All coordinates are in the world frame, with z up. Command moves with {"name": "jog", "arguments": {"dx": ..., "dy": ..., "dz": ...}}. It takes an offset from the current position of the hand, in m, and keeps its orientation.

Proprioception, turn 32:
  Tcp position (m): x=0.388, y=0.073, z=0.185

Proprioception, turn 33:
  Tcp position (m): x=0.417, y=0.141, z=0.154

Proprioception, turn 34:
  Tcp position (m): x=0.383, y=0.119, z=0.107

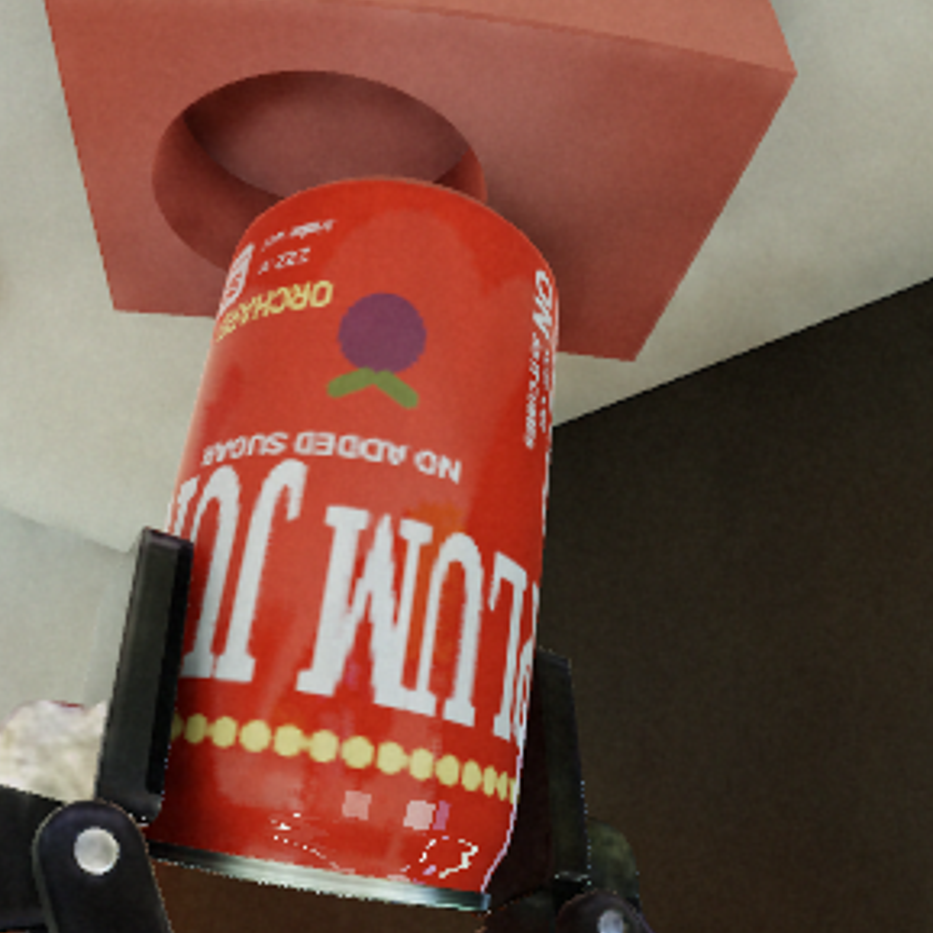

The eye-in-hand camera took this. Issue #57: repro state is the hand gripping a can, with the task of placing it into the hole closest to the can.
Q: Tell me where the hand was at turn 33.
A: x=0.417, y=0.141, z=0.154
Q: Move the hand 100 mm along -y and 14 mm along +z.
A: {"name": "jog", "arguments": {"dx": 0.000, "dy": -0.100, "dz": 0.014}}
